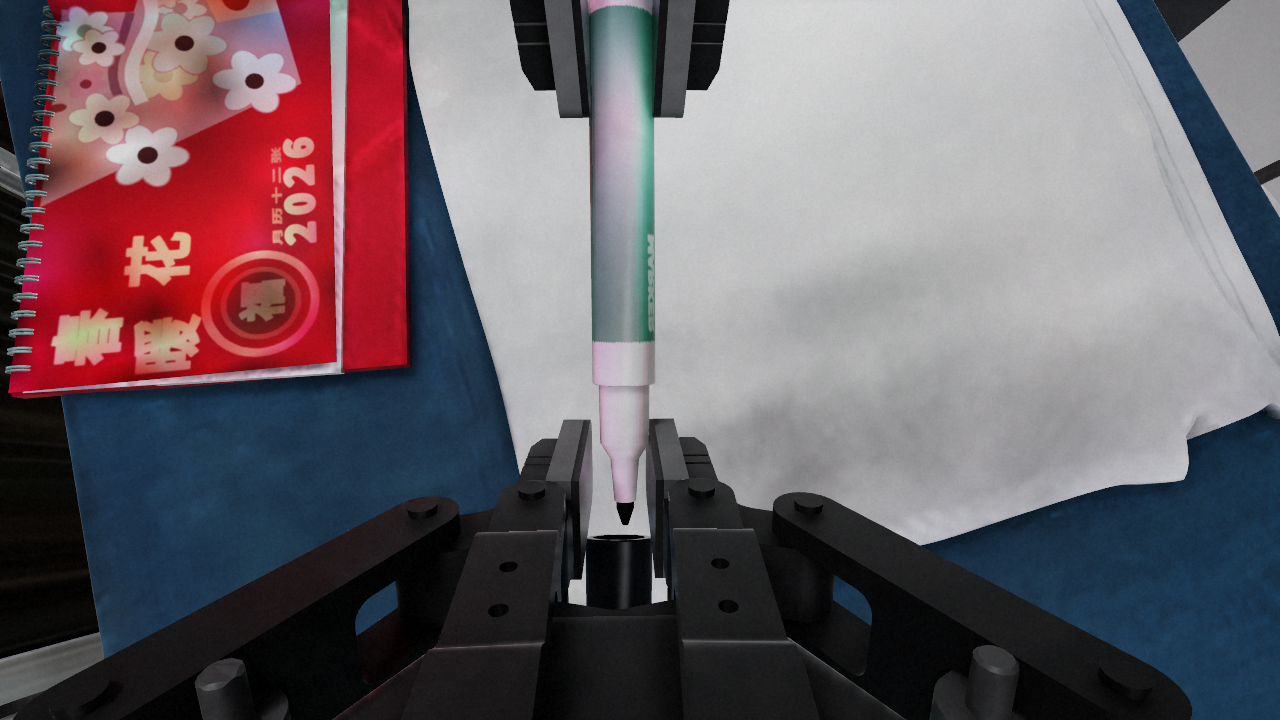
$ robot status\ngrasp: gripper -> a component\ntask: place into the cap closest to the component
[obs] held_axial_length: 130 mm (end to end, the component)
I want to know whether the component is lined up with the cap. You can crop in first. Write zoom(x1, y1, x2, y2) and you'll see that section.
zoom(560, 420, 710, 570)
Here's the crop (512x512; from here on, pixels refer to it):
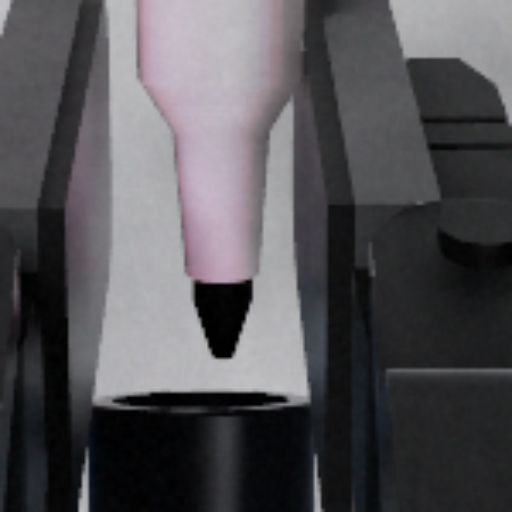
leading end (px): [223, 355]
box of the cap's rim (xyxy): [112, 391, 289, 408]
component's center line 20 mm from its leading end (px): [220, 74]
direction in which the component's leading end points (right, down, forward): [0.01, 1.00, 0.08]
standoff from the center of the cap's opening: 3.0 mm
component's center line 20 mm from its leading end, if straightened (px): [222, 68]
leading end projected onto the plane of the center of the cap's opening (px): [223, 399]
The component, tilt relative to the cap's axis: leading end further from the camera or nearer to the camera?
further
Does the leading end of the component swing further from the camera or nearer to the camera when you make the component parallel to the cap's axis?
nearer
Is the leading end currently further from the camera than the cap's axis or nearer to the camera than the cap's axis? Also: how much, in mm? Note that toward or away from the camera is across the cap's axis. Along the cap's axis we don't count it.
Hard to tell from this view: somewhere between 5.0 mm nearer and 6.0 mm further. A closer look or another angle would help.
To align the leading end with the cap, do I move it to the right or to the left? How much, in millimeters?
left, 1.5 mm
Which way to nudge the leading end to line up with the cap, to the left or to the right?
left
